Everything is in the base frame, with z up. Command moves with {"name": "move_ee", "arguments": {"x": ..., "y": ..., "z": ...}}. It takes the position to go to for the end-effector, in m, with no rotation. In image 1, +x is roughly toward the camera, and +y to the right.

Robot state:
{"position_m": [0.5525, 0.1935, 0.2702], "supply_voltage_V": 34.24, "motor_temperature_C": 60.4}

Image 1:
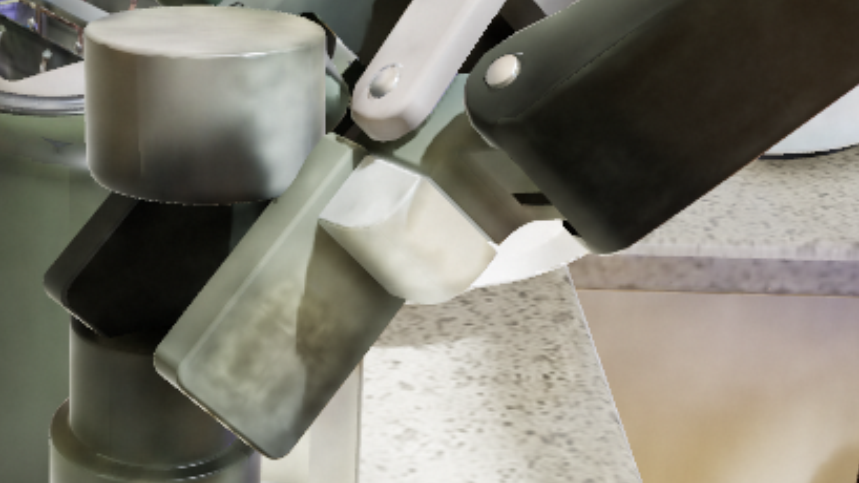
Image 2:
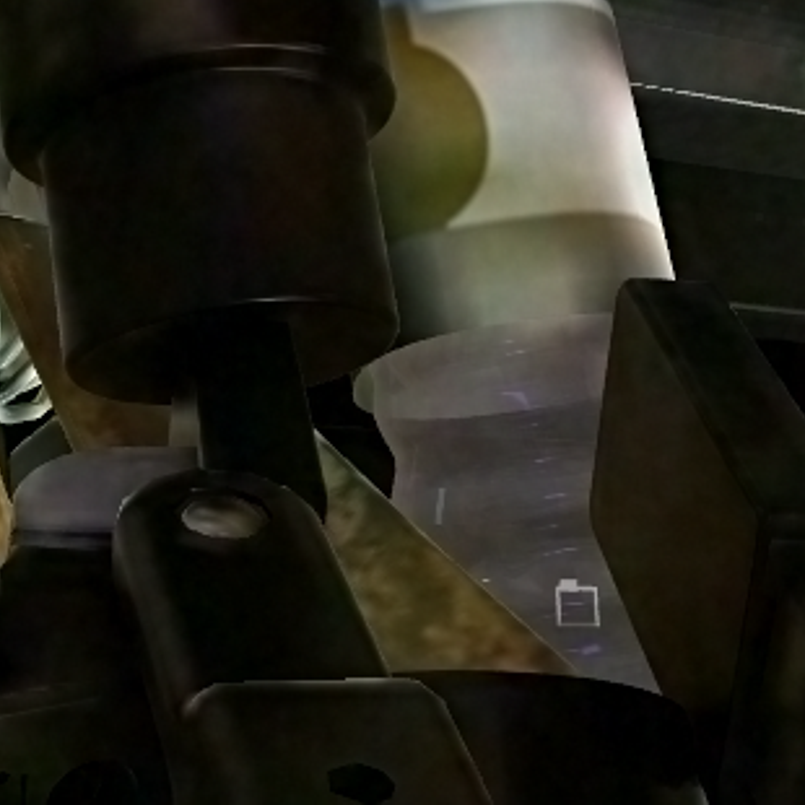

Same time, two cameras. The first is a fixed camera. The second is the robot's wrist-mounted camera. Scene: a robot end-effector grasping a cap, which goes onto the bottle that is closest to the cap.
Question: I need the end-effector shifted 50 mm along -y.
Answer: {"name": "move_ee", "arguments": {"x": 0.5525, "y": 0.1435, "z": 0.2702}}

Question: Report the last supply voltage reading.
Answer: 34.24 V

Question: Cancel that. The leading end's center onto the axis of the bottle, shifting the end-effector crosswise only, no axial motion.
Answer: {"name": "move_ee", "arguments": {"x": 0.5412, "y": 0.1880, "z": 0.2702}}
